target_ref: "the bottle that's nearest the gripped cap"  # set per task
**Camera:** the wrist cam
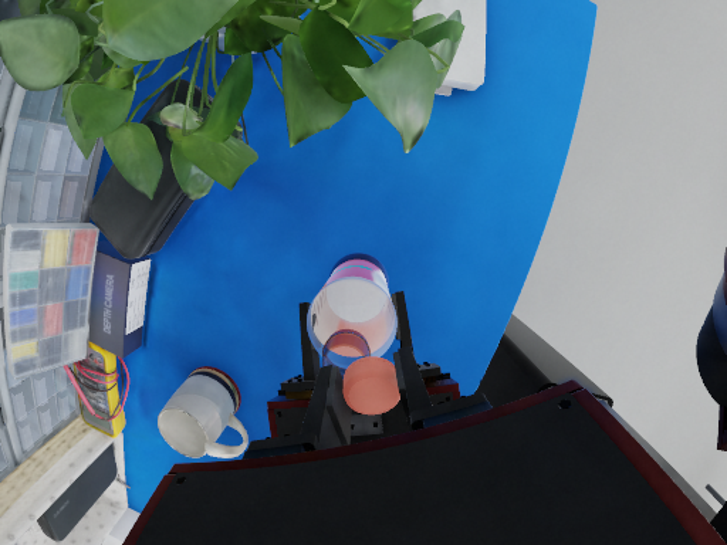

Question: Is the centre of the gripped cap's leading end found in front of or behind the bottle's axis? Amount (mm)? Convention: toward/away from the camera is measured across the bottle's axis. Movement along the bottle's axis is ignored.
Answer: behind, 4 mm
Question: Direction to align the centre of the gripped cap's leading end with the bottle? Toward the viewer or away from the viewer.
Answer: toward
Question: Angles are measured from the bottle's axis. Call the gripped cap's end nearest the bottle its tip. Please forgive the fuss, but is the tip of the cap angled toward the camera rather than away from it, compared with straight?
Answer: Yes
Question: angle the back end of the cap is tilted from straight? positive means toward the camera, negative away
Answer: -11°
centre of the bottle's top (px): (344, 365)
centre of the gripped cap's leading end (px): (371, 377)
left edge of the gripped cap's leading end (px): (343, 376)
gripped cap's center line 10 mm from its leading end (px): (372, 389)
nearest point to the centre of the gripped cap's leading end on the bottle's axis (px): (344, 369)
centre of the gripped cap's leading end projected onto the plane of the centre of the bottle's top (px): (371, 373)
